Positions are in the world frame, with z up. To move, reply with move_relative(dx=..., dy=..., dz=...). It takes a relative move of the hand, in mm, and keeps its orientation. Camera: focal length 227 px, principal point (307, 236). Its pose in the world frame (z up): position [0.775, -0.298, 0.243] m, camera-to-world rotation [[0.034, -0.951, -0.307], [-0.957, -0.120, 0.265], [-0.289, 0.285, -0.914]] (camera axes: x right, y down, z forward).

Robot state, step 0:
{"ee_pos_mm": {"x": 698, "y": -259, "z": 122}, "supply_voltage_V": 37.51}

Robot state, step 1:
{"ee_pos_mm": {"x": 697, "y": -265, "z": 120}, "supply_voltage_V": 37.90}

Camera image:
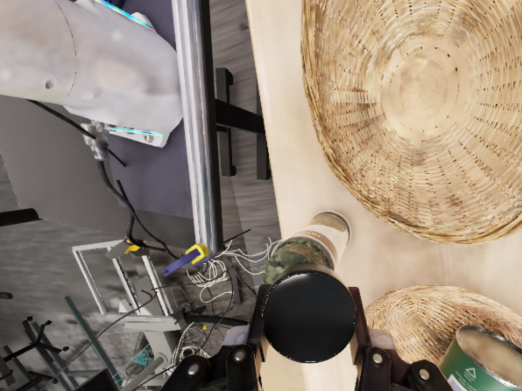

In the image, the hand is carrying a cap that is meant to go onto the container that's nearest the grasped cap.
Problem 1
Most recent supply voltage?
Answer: 37.90 V
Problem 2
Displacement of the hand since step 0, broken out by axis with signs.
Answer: {"x": -1, "y": -6, "z": -2}
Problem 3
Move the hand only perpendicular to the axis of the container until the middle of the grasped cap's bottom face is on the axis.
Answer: move_relative(dx=7, dy=15, dz=0)
